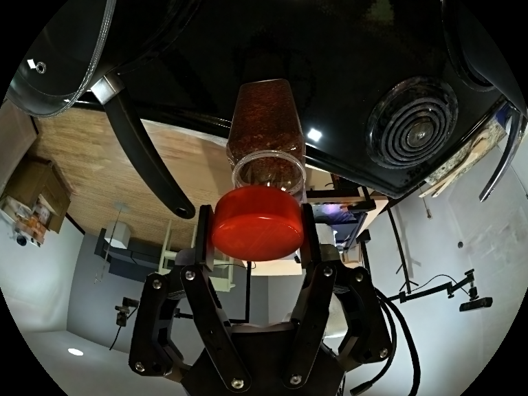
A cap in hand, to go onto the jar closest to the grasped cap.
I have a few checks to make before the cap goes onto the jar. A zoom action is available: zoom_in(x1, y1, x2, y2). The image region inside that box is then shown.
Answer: zoom_in(200, 120, 370, 290)
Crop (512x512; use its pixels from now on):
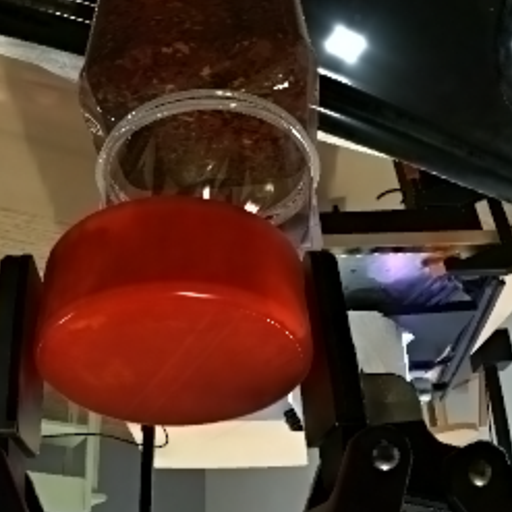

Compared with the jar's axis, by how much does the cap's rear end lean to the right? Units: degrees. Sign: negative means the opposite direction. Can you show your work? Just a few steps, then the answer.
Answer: Leading end at (172, 286)
20 mm back along its center line: (172, 367)
If it were straight, that would be at (171, 373)
The difference has a component of 1.4 px to the right
At about 5.0 px/mm, that's 1.4 / 5.0 = 0.3 mm
Its rear end leans asin(0.3 / 20) = 1° that way, so its leading end points to the left
=> 1

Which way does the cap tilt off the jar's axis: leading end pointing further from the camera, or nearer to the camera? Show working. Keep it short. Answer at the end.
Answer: Leading end at (172, 286)
20 mm back along its center line: (172, 367)
If it were straight, that would be at (171, 373)
The difference has a component of 5.1 px nearer to the camera
At about 1.72 px/mm, that's 5.1 / 1.72 = 3.0 mm
Its rear end leans asin(3.0 / 20) = 9° that way, so its leading end points further from the camera
=> Further

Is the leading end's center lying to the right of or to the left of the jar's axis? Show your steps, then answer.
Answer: Leading end at (172, 286), jar at (209, 254)
Gap along the axis ≈ 7.1 mm
Pushed straight on, it lands at (173, 259)
Its miss has a component of 36.0 px to the left
Scale that way ≈ 4.48 px/mm
Offset = 36.0 / 4.48 = 8.0 mm
=> Left
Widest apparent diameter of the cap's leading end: 257 px
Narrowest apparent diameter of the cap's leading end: 157 px
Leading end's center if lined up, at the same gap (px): (210, 282)
